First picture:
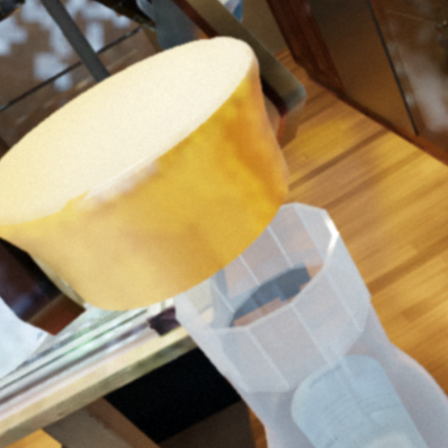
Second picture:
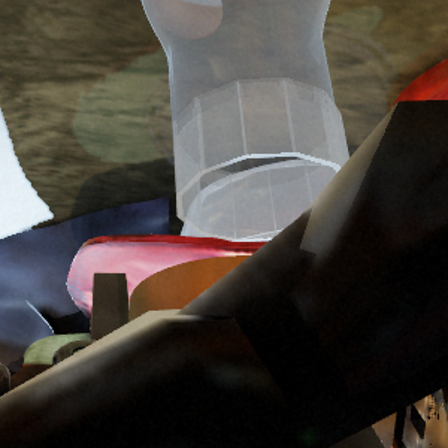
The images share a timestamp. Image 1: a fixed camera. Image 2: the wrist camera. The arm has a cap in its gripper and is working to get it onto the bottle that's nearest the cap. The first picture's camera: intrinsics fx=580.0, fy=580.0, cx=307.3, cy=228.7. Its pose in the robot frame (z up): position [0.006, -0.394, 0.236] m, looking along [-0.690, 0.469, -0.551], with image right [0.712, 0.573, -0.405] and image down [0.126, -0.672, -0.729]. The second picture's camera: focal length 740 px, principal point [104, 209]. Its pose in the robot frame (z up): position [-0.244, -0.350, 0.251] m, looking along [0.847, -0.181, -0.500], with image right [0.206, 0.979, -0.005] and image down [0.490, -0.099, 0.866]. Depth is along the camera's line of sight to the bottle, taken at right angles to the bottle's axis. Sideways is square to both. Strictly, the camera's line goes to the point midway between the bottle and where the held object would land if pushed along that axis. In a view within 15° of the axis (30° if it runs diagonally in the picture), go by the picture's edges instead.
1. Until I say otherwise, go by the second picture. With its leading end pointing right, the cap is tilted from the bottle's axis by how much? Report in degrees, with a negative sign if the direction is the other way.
0
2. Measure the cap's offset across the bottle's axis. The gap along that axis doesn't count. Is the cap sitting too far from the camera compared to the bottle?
Yes
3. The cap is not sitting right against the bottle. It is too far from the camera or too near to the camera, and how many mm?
Too far from the camera, by 4 mm.
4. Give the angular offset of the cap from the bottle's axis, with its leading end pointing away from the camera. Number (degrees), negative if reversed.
0
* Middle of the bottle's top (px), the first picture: [252, 262]
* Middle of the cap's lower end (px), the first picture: [182, 220]
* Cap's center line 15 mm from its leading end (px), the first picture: [138, 157]
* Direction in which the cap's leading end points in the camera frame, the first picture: [0.41, 0.73, 0.55]
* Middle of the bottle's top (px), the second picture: [263, 200]
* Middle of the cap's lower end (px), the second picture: [230, 299]
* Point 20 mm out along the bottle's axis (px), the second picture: [272, 279]
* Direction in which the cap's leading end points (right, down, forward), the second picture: [0.01, -0.87, 0.50]
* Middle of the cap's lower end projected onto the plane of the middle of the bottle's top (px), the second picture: [222, 214]
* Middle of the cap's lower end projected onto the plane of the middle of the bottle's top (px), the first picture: [237, 297]
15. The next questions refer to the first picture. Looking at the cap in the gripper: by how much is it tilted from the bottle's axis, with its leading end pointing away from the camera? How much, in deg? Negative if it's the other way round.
0
